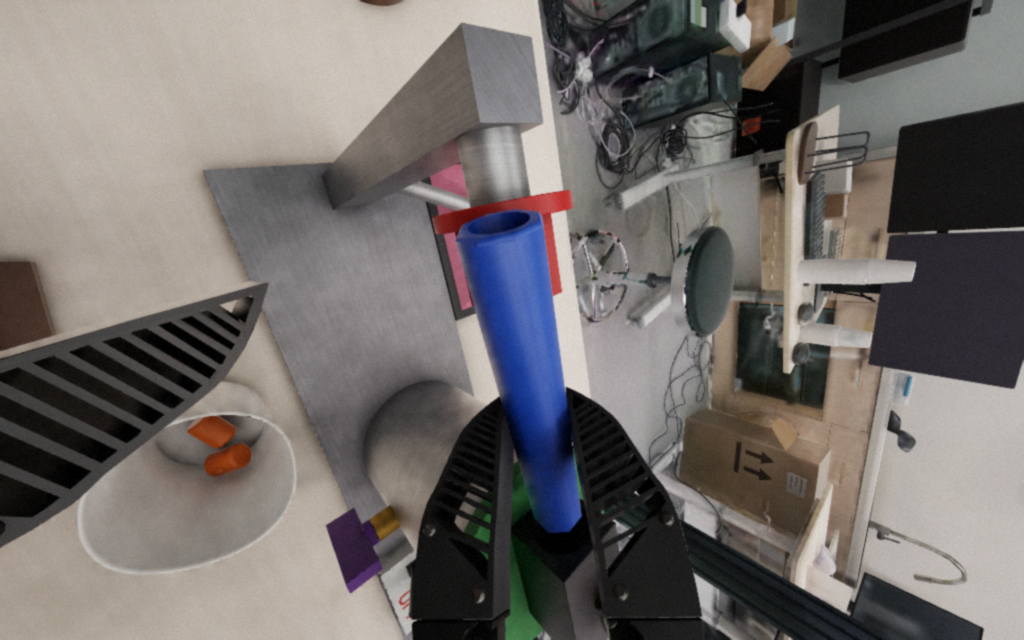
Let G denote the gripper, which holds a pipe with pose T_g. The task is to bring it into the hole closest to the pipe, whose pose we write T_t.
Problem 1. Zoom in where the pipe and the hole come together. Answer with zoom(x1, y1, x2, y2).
zoom(370, 330, 660, 620)
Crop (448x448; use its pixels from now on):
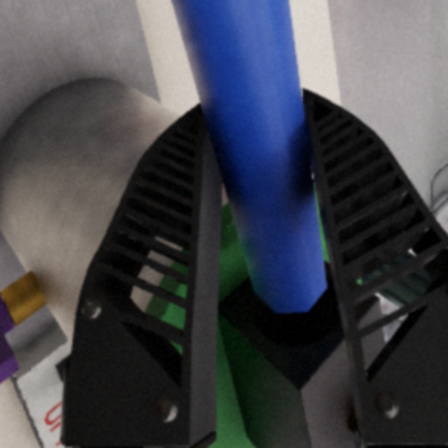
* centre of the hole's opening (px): (295, 302)
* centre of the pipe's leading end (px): (289, 276)
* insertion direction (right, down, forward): [0.18, 0.93, 0.31]

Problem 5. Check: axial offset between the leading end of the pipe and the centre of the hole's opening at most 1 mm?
no
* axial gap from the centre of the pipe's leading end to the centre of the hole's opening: 13.7 mm
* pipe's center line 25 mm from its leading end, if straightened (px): (278, 212)
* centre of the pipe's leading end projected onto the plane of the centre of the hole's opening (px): (295, 309)

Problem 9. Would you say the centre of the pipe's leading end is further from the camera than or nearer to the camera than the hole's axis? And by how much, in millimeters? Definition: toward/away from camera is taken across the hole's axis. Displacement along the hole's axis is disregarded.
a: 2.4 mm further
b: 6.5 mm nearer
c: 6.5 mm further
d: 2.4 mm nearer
d

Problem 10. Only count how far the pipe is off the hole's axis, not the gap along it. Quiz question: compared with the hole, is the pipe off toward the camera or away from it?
Toward it

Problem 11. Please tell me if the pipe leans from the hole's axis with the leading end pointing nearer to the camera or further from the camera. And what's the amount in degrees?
15° further

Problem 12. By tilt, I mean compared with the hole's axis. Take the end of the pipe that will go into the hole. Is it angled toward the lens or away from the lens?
Away from the lens
